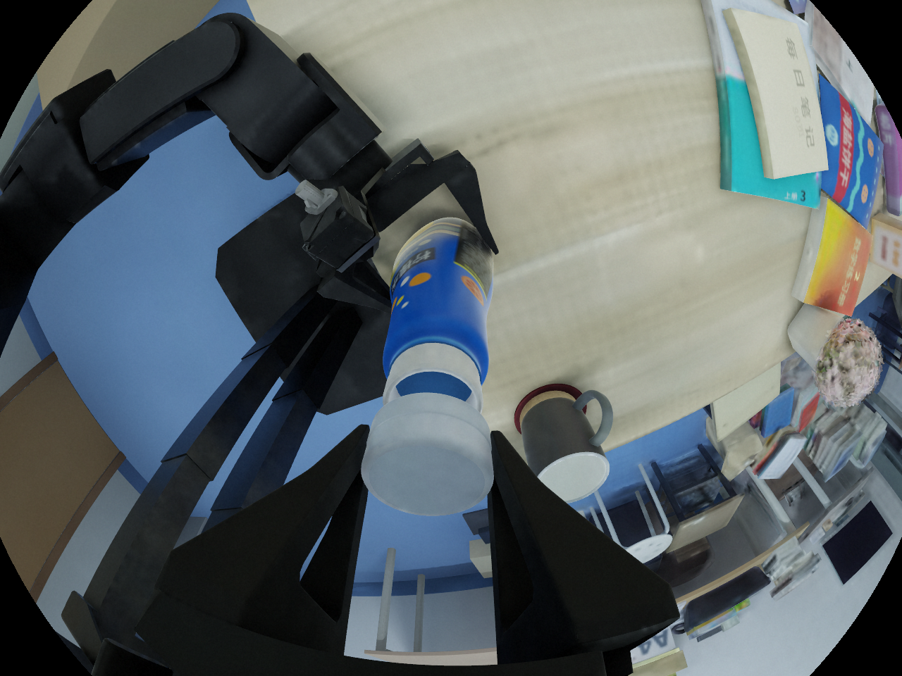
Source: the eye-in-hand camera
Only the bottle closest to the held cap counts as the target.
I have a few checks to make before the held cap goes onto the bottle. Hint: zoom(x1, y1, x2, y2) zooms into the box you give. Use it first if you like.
zoom(330, 320, 540, 530)
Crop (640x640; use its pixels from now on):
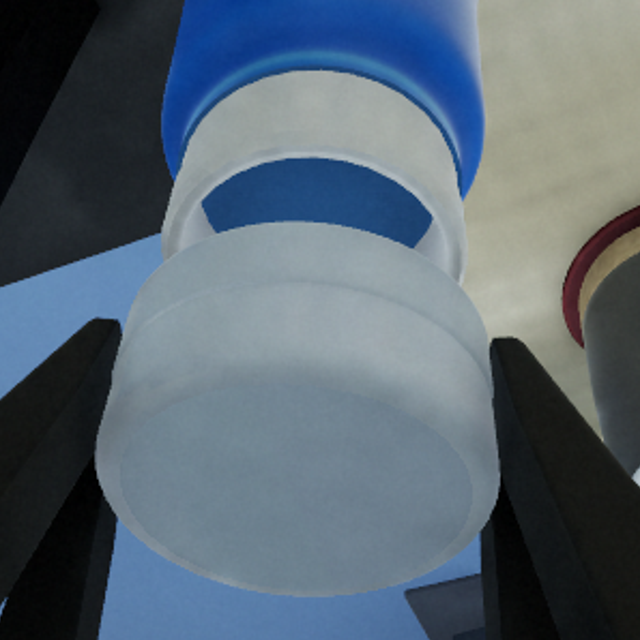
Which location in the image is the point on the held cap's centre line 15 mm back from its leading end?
[297, 461]
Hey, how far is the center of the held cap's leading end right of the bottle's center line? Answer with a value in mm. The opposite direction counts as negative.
-0.1
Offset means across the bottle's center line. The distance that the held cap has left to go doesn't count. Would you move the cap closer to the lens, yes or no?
Yes
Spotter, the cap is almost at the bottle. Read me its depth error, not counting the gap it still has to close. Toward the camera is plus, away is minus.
-7.8 mm
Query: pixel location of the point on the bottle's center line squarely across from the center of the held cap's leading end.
[310, 309]
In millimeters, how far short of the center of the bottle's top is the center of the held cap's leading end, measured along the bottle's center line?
7.1 mm
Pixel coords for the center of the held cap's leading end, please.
[306, 359]
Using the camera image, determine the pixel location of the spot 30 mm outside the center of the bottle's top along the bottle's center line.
[299, 472]
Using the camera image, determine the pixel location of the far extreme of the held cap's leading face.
[299, 469]
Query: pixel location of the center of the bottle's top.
[313, 267]
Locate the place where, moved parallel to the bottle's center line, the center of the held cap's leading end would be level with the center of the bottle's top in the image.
[309, 317]
